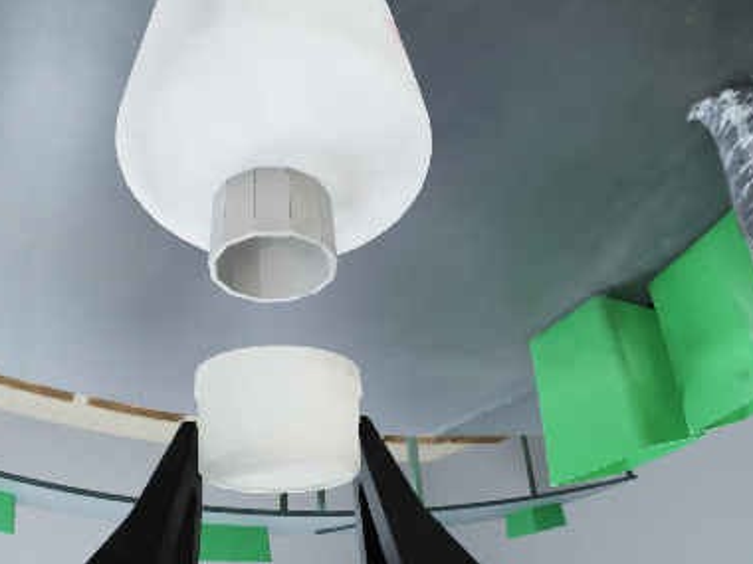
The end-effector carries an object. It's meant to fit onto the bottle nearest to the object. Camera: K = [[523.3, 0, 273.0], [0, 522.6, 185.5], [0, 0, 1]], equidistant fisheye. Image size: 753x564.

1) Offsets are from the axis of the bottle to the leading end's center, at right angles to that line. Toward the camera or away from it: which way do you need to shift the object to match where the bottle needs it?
Toward
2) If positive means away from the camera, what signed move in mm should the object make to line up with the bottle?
-12.8 mm
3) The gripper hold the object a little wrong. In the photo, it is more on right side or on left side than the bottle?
Right side
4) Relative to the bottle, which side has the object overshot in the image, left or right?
Right
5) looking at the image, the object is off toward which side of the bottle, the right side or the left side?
the right side
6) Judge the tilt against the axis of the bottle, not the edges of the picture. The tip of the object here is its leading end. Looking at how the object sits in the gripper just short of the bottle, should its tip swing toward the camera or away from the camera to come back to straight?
Its tip should swing 2° toward the camera.
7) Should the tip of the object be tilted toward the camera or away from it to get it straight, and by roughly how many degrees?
Toward the camera, 2°
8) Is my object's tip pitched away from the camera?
Yes.
